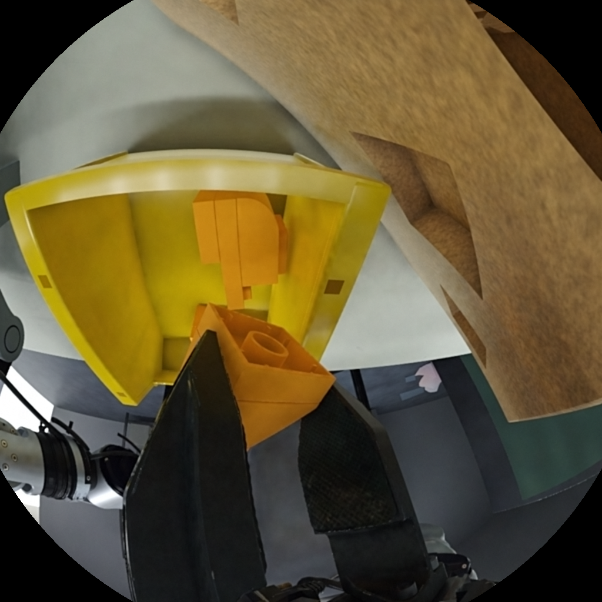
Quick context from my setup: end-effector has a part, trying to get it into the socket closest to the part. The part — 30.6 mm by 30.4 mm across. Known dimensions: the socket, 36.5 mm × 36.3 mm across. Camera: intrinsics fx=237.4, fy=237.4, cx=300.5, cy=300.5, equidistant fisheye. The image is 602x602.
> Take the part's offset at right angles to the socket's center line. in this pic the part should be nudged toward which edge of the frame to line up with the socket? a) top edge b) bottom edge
a

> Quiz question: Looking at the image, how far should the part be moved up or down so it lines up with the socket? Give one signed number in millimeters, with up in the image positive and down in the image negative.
+4 mm

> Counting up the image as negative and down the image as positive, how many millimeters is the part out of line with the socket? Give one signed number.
+4 mm

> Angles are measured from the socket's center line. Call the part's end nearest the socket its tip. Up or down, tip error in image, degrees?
Up 23°

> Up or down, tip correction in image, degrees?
Down 23°

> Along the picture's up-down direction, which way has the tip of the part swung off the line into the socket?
Upward

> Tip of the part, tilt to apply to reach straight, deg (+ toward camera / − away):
15°

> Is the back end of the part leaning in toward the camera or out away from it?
toward

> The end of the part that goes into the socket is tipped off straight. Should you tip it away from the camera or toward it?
toward
